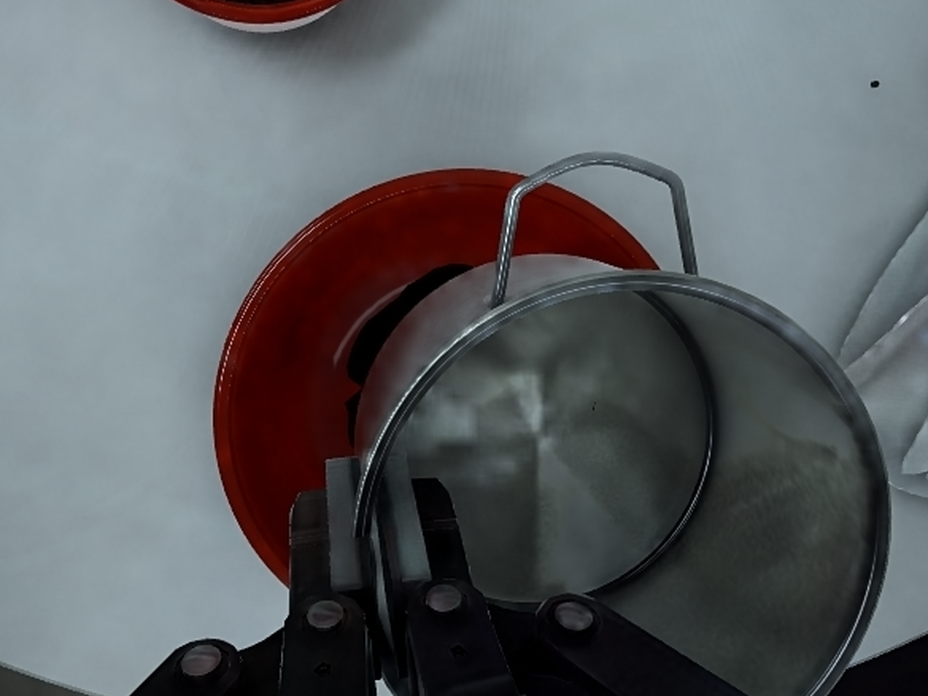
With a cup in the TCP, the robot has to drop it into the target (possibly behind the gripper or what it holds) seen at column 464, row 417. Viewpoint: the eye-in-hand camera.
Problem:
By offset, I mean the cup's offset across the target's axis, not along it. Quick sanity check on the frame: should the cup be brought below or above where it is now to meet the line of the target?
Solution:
Below
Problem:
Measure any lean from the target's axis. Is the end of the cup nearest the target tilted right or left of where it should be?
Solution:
right
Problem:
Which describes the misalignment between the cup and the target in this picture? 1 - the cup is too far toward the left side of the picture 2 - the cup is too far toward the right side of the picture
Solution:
2
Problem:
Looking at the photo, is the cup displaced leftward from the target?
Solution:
No
